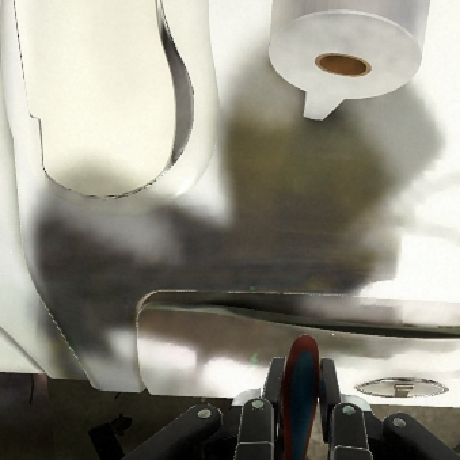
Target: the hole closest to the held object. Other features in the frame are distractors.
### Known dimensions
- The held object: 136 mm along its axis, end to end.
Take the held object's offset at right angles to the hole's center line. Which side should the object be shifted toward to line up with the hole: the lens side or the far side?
the far side
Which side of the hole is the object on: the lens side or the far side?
the lens side
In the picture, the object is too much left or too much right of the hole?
Too much left
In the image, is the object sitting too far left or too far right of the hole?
Left
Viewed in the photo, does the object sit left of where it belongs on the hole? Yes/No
Yes
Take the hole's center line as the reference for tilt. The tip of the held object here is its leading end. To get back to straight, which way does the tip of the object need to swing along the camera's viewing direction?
Toward the camera
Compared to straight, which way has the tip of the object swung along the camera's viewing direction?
Away from the camera
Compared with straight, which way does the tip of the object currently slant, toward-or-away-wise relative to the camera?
Away from the camera
